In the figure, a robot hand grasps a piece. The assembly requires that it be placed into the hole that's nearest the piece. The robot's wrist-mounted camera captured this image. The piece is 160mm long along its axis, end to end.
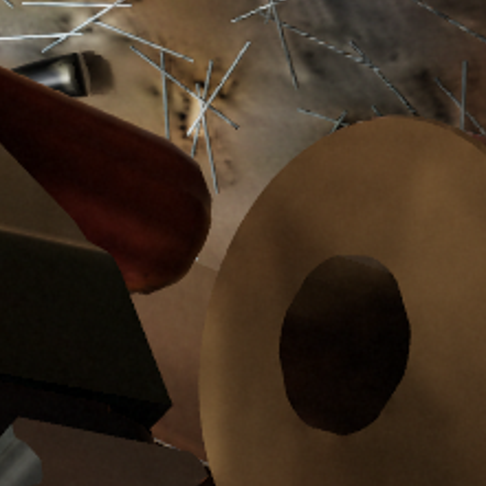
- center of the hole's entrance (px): x=339, y=341
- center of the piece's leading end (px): x=192, y=240
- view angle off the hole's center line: 53°
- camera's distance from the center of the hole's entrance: 14.3 cm
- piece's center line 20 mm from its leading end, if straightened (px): x=45, y=190
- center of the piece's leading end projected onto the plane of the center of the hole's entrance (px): x=317, y=282
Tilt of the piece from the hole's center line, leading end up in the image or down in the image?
down
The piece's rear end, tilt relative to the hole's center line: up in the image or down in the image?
up
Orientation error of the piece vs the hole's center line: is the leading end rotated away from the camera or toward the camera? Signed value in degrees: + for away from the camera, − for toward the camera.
-8
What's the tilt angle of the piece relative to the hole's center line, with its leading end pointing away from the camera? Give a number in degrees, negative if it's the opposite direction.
-8
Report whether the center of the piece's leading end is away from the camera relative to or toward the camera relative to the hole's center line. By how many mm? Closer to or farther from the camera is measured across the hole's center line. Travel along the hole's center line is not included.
away, 6.4 mm
